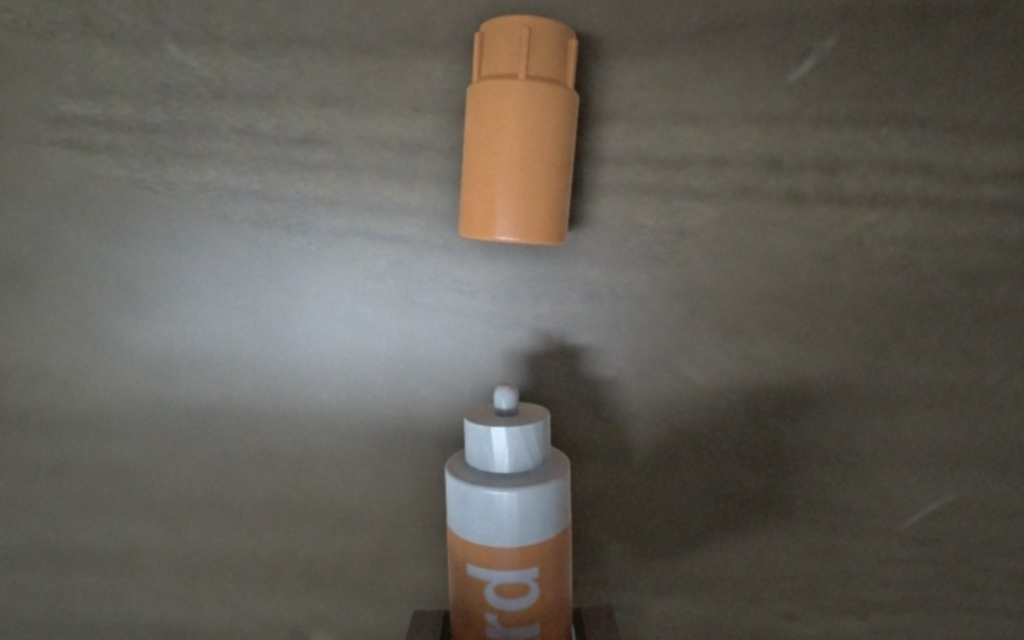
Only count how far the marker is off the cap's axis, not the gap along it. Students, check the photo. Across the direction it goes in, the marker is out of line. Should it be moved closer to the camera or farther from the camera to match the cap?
Farther
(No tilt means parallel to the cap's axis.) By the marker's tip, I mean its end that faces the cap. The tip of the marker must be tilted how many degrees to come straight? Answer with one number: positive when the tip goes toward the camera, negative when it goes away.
+8°
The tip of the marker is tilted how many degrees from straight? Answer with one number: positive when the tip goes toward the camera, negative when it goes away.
-8°
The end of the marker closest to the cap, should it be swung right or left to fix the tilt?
It should be swung right.
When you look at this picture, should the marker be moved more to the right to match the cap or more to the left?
left
